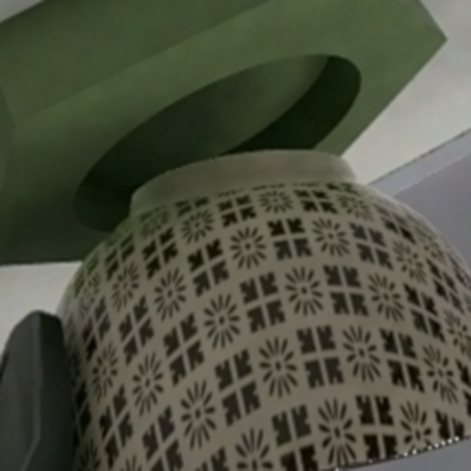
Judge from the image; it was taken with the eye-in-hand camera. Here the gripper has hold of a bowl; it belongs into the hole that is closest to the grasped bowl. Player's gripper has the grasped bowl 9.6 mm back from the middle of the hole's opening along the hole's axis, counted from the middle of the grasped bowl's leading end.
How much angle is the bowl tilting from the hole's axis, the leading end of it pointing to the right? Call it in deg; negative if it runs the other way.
18.3

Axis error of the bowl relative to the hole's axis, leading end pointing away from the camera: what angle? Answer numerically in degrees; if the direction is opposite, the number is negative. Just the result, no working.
-1.1

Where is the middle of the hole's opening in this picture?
(222, 154)

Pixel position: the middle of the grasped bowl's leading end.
(242, 186)

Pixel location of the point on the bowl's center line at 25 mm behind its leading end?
(257, 289)

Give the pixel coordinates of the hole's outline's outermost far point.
(243, 194)

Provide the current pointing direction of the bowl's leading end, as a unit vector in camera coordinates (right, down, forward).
[-0.12, -0.94, 0.33]

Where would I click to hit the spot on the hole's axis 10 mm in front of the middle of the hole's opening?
(240, 188)

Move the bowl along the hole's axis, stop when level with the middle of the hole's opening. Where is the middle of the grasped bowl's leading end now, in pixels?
(225, 152)

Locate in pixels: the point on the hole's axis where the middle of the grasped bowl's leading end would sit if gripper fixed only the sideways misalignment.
(240, 187)

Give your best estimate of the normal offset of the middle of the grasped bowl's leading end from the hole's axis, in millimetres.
0.7
